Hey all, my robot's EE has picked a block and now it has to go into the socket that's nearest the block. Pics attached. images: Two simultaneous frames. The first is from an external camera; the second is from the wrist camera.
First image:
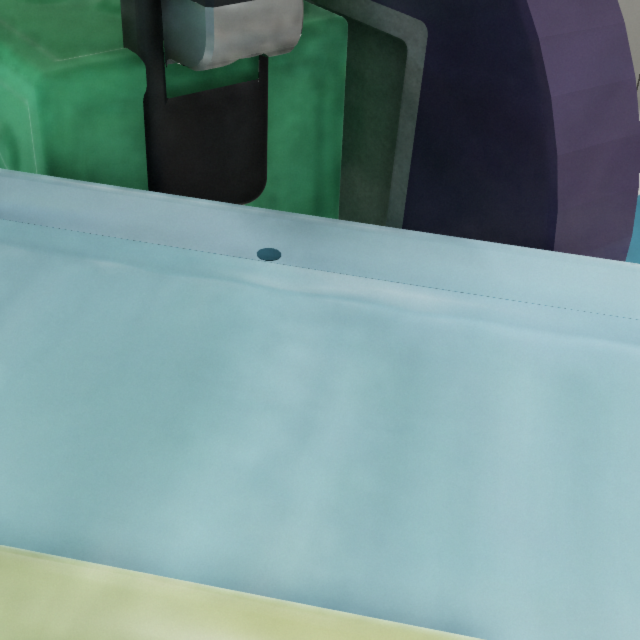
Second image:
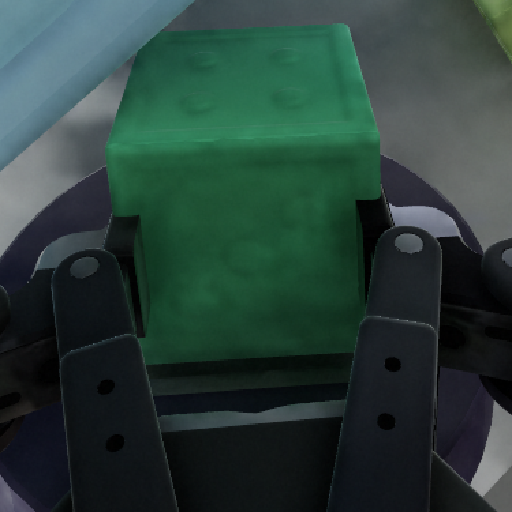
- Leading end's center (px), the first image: [259, 119]
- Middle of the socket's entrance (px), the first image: [294, 143]
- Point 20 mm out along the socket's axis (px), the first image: [206, 163]
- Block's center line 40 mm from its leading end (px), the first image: [67, 166]
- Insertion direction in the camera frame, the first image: [0.79, -0.27, 0.55]
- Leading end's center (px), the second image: [257, 270]
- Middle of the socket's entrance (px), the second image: [236, 274]
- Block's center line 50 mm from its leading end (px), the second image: [248, 90]
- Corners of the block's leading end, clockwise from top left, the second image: [160, 206], [351, 196], [383, 354], [130, 369]
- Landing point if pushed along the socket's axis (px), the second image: [258, 285]
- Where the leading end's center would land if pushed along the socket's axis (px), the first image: [278, 115]
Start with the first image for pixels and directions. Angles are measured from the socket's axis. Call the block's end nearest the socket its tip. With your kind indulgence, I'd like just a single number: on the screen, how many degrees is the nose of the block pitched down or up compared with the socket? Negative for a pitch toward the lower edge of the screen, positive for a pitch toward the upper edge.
+2.1°
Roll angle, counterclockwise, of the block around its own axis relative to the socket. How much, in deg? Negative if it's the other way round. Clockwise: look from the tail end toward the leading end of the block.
0.3
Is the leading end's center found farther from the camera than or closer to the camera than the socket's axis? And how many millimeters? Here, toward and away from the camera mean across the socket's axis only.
Farther, 3 mm
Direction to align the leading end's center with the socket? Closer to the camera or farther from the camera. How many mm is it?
Closer, 3 mm
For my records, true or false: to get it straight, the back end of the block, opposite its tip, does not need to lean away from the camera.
True
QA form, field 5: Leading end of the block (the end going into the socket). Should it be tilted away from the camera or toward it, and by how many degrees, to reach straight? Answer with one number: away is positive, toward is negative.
2.1°
